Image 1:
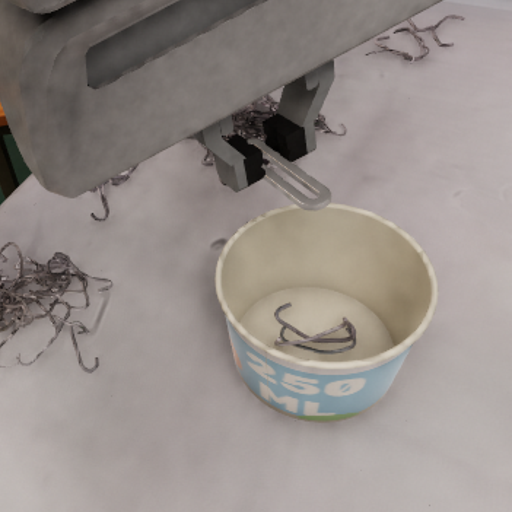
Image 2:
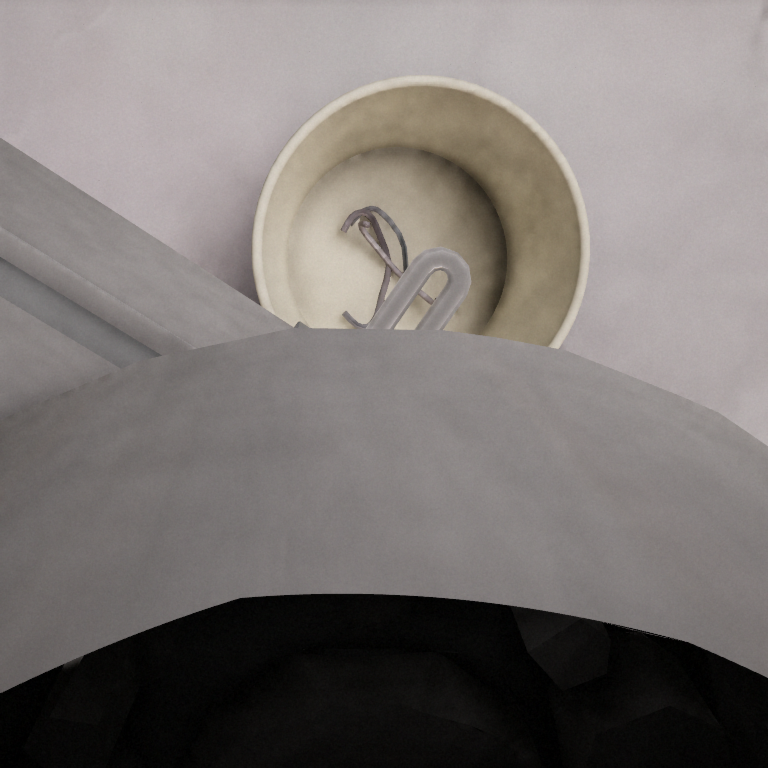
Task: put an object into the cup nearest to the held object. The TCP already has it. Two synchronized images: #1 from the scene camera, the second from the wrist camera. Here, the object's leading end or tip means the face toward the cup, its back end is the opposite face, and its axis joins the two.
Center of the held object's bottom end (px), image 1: x=280, y=175
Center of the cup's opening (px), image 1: x=321, y=276
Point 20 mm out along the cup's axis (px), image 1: x=324, y=249
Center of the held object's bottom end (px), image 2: x=379, y=362
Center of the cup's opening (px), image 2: x=424, y=253
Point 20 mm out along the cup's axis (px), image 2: x=436, y=249
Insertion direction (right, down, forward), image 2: [-0.09, -0.13, 0.99]
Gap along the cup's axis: 41.8 mm
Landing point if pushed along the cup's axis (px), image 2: x=366, y=348
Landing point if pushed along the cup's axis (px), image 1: x=277, y=235
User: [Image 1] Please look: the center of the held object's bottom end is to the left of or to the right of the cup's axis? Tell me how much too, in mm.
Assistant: Left, 21.0 mm
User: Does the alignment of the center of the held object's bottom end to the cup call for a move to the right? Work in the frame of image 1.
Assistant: Yes
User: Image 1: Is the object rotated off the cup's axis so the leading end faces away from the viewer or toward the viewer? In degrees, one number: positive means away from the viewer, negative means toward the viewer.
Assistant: -4
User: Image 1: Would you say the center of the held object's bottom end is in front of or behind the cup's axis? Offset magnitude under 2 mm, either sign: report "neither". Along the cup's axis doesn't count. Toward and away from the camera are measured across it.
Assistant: Behind
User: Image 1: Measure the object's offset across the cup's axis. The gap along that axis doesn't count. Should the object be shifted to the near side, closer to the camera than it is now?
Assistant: Yes
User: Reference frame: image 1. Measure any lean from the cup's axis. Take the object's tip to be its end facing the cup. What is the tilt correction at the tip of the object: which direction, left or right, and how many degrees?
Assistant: Left, 7°
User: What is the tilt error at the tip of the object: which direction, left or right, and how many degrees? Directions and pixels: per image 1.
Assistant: Right, 7°
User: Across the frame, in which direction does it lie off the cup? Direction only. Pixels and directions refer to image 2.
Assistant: left
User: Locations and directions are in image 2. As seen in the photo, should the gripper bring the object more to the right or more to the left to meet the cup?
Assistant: It should bring it more to the right.
